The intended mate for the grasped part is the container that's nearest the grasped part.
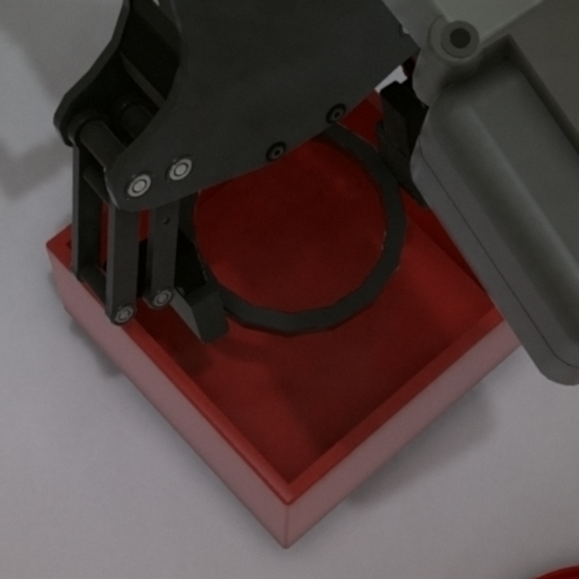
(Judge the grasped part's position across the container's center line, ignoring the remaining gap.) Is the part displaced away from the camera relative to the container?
Yes

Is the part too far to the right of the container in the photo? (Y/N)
N

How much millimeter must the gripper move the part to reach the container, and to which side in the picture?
3 mm to the right

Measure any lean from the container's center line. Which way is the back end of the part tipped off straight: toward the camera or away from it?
The back end is tipped toward the camera.

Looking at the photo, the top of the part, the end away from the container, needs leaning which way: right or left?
left

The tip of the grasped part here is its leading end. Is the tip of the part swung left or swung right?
It's swung left.
